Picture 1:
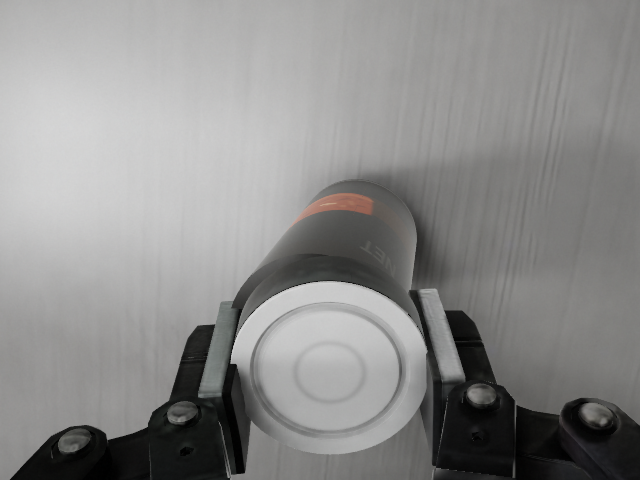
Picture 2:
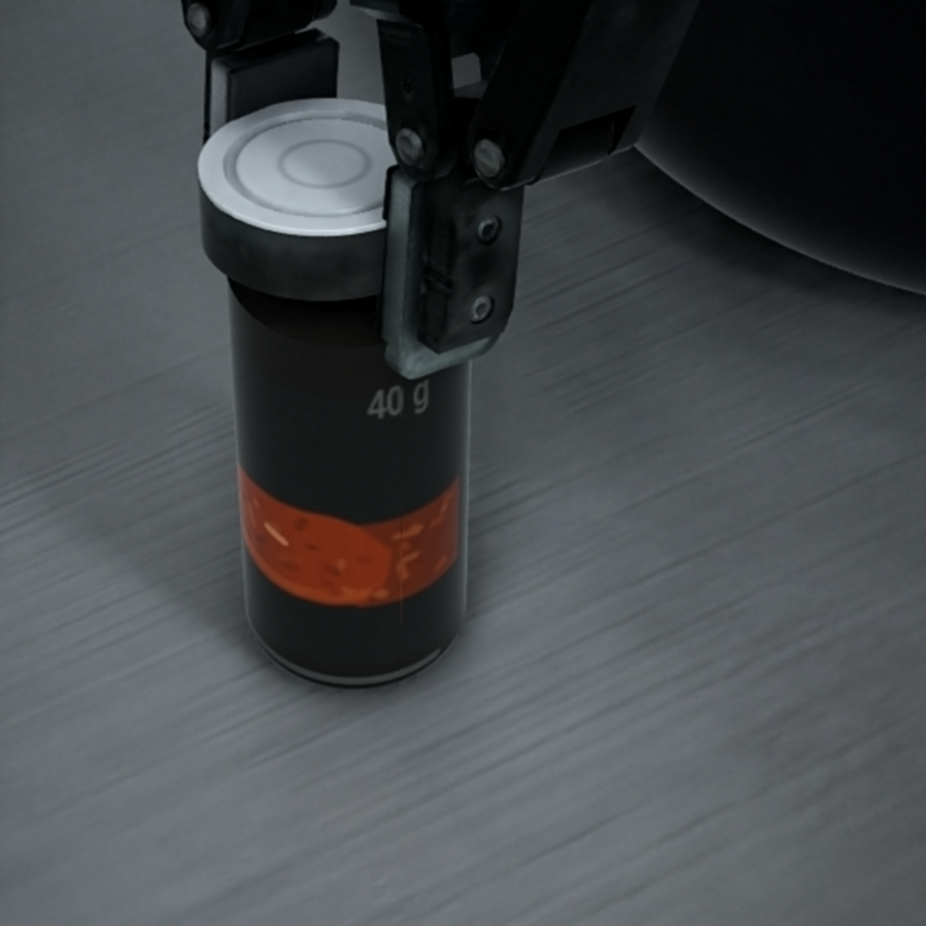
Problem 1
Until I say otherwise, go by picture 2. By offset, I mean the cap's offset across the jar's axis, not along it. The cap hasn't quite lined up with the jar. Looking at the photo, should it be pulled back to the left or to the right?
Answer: It should be pulled back to the right.

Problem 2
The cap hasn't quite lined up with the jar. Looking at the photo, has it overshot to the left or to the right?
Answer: It has overshot to the left.

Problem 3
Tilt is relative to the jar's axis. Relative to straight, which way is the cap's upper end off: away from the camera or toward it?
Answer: Its upper end is off away from the camera.

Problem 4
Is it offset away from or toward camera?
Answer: Away

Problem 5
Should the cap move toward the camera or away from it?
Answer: toward
